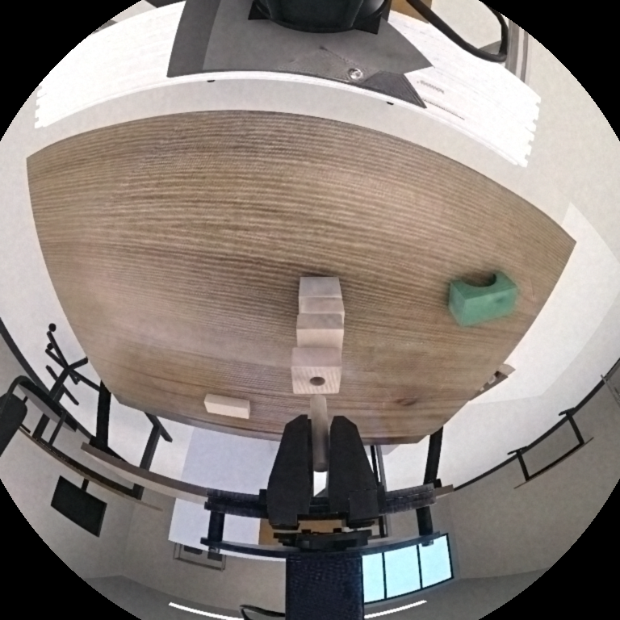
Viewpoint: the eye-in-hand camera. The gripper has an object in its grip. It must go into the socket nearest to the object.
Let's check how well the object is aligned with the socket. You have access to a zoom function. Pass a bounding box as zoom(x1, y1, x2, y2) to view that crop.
zoom(280, 360, 380, 460)
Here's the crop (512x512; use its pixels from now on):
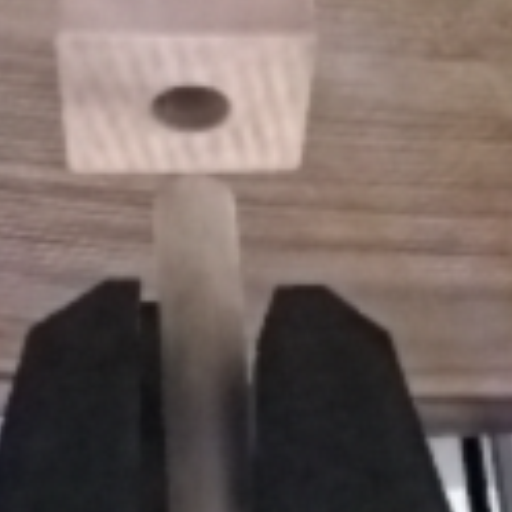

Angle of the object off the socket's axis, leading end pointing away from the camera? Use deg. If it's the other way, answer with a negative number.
15
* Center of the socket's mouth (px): [190, 111]
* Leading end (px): [194, 201]
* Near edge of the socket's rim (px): [190, 87]
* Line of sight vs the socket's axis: 54°
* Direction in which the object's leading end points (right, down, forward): [0.00, -0.37, 0.93]
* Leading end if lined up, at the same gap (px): [192, 201]
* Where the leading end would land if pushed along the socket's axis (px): [192, 111]
